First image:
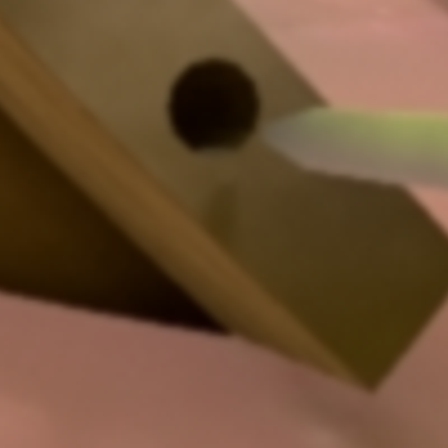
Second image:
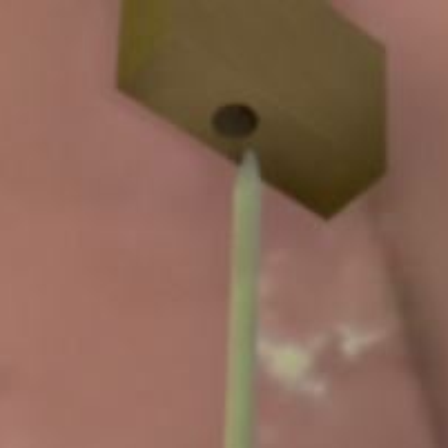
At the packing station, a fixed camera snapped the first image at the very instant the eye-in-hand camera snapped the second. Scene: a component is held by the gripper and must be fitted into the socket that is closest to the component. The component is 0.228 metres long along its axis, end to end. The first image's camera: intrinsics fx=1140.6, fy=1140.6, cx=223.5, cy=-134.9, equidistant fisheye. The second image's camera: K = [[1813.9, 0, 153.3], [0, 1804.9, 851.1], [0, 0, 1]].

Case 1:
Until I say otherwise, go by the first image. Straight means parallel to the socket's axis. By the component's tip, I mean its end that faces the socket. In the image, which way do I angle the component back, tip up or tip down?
Tip down
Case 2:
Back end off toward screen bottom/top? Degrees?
Toward screen bottom, 1.7°
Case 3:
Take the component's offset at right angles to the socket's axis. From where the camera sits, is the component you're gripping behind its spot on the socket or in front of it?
Behind
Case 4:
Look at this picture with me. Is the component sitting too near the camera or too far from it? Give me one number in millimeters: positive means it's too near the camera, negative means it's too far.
-2 mm
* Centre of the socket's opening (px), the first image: (214, 107)
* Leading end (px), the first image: (272, 133)
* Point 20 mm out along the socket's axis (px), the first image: (347, 108)
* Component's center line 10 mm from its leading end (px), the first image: (341, 141)
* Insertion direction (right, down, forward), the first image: [-0.39, 0.19, 0.90]
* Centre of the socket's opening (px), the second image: (235, 121)
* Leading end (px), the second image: (249, 153)
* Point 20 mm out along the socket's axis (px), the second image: (231, 218)
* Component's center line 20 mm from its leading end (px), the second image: (245, 254)
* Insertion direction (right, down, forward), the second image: [0.05, -0.91, 0.40]
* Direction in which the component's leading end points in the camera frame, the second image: [0.05, -0.93, 0.38]
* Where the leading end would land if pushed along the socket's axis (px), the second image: (250, 129)
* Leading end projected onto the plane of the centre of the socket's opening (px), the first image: (242, 131)
